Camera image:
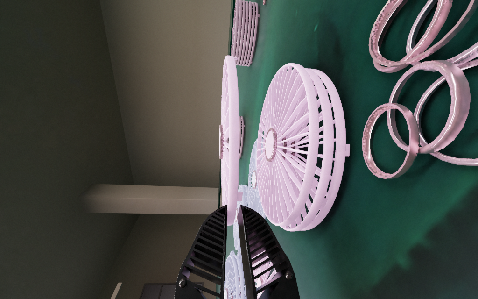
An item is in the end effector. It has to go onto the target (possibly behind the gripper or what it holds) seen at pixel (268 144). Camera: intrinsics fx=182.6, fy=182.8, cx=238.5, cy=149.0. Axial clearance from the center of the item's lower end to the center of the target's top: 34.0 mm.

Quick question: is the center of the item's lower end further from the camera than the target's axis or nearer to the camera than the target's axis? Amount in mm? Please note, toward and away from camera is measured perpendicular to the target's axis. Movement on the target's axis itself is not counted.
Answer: Hard to tell from this view: somewhere between 3 mm nearer and 12 mm further. A closer look or another angle would help.

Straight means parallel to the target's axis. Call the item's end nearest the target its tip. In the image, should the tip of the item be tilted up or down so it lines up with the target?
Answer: down

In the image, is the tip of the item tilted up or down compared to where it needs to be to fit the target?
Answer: up
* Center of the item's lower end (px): (232, 142)
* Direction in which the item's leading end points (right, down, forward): [0.99, 0.00, 0.13]
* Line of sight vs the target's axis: 74°
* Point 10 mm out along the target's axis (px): (258, 144)
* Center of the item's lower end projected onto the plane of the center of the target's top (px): (268, 144)
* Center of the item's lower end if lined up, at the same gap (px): (232, 142)
